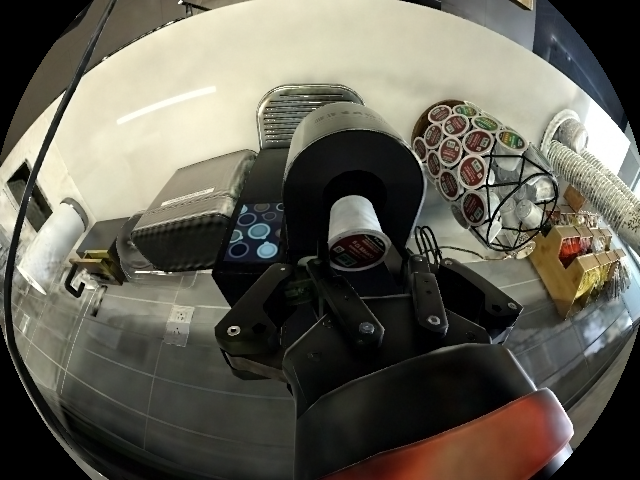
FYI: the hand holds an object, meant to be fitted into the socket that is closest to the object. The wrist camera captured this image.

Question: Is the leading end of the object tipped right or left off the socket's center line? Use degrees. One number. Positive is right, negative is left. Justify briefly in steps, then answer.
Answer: Leading end at (351, 210)
30 mm back along its center line: (355, 237)
If it were straight, that would be at (356, 235)
The difference has a component of 1.6 px left
At about 1.31 px/mm, that's 1.6 / 1.31 = 1.2 mm
Its rear end leans asin(1.2 / 30) = 2° that way, so its leading end points right
Answer: +2
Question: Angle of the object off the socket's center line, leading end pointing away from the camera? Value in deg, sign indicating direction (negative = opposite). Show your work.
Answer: If it were straight, the object would be seen about 39° from end-on
It's seen about 43° from end-on
Its rear end leans 43 - 39 = 4° away from the camera, so its leading end points toward the camera
Answer: -4
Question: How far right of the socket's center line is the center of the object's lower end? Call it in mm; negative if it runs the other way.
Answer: -4.9
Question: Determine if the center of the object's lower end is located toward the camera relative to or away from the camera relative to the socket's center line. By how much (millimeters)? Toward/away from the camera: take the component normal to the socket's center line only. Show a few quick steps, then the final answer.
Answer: Leading end at (351, 210), socket at (354, 199)
Gap along the axis ≈ 2.7 mm
Pushed straight in, it lands at (351, 208)
Its miss has a component of 8.3 px away from the camera
Scale that way ≈ 0.93 px/mm
Offset = 8.3 / 0.93 = 8.9 mm
Answer: Away, 8.9 mm
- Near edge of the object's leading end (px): (347, 194)
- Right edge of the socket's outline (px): (387, 192)
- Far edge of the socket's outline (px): (360, 223)
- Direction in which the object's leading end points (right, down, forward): [0.00, -0.77, 0.64]
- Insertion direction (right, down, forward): [-0.03, -0.72, 0.70]
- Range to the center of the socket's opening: 19.2 cm
